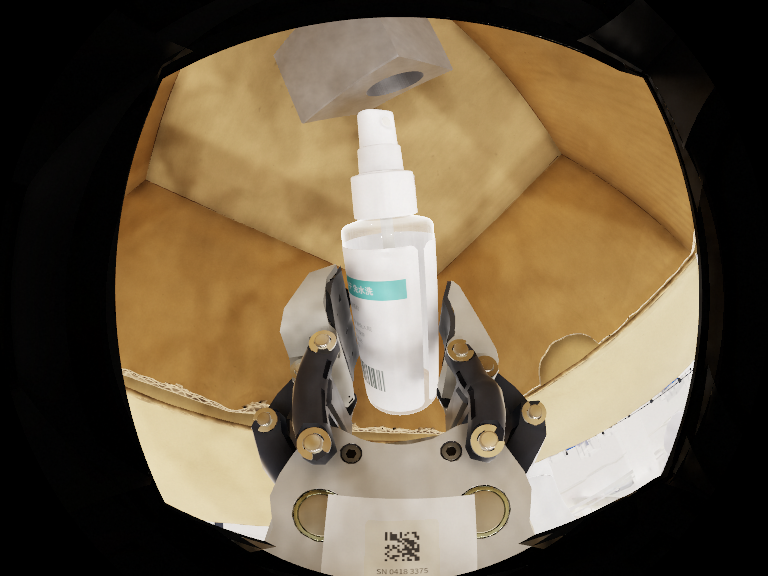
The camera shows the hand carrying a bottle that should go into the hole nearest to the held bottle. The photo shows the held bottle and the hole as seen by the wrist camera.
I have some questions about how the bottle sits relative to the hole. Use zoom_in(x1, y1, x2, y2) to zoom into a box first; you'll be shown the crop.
zoom_in(200, 0, 530, 330)
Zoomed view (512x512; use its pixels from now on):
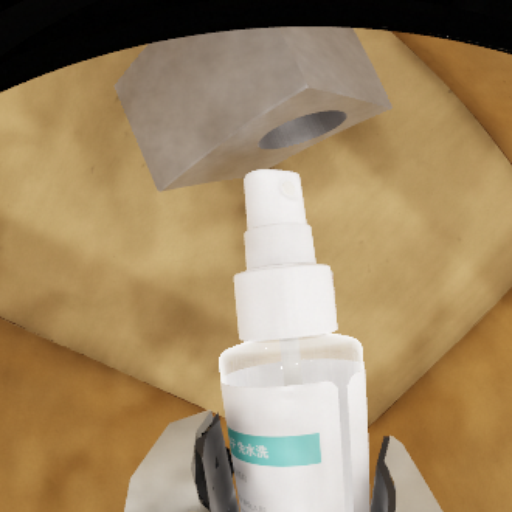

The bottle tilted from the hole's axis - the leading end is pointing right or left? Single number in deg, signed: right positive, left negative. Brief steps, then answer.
Leading end at (271, 174)
50 mm back along its center line: (290, 353)
If it were straight, that would be at (335, 340)
The difference has a component of 45.0 px left
At about 3.59 px/mm, that's 45.0 / 3.59 = 12.5 mm
Its back end leans asin(12.5 / 50) = 14° that way, so its leading end points right
So: 14

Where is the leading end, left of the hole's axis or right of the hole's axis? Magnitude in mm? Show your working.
Leading end at (271, 174), hole at (302, 130)
Gap along the axis ≈ 11.7 mm
Pushed straight in, it lands at (255, 138)
Its miss has a component of 46.2 px left
Scale that way ≈ 3.6 px/mm
Offset = 46.2 / 3.6 = 12.8 mm
So: left, 12.8 mm

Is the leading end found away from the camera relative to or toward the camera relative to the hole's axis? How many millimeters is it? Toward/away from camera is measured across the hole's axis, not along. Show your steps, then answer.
Leading end at (271, 174), hole at (302, 130)
Gap along the axis ≈ 11.7 mm
Pushed straight in, it lands at (255, 138)
Its miss has a component of 9.2 px toward the camera
Scale that way ≈ 0.98 px/mm
Offset = 9.2 / 0.98 = 9.4 mm
So: toward, 9.4 mm

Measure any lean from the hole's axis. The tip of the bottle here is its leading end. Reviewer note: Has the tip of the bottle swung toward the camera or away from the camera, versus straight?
The tip has swung 7° away from the camera.
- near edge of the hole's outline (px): (299, 117)
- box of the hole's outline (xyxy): [258, 110, 346, 149]
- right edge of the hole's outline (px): (346, 116)
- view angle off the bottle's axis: 72°
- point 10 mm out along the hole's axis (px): (315, 159)
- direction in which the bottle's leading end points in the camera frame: [-0.10, -0.93, -0.34]
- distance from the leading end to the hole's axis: 15.9 mm
